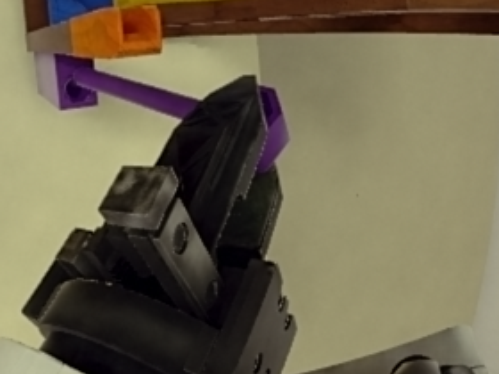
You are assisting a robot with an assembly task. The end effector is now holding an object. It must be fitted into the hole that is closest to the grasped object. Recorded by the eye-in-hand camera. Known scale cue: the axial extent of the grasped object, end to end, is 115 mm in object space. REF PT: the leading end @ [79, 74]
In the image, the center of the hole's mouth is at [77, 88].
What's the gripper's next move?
Swing the object's rear end 21° left and 7° up in the image, pivoting on its leading end. Move the object 7.0 mm down in the image. Then push it straight in.

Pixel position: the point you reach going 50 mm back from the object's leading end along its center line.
[144, 95]

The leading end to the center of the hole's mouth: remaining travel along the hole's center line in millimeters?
Can't tell exactly from nearly end-on: probably 0 to 25 mm. A side view would settle it.

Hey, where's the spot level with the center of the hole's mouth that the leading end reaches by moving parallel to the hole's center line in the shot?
[77, 74]
